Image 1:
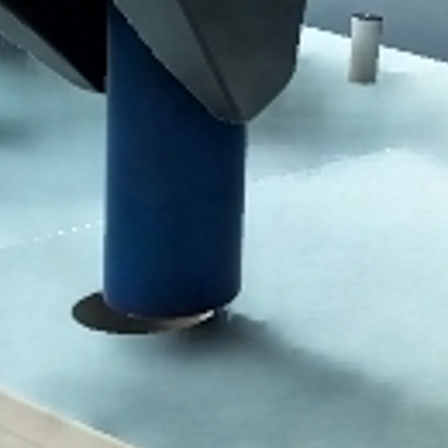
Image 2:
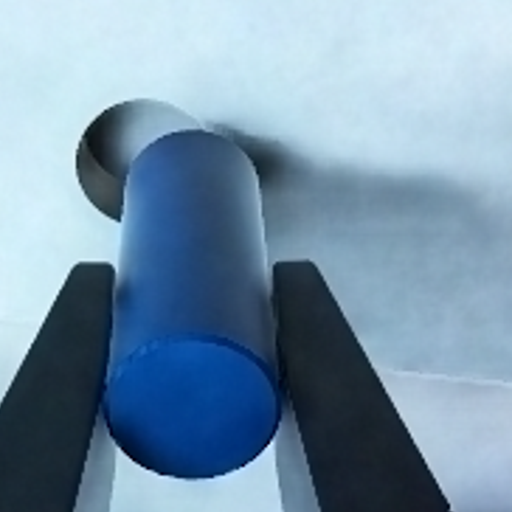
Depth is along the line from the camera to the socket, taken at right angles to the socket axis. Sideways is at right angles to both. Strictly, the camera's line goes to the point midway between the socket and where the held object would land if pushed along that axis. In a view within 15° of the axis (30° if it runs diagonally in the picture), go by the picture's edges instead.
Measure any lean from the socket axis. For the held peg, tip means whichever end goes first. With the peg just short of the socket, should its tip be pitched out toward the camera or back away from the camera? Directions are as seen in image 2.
Back away from the camera
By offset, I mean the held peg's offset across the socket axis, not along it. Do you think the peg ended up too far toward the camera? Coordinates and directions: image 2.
No
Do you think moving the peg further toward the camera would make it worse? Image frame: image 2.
No
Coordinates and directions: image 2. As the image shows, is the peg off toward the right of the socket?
Yes
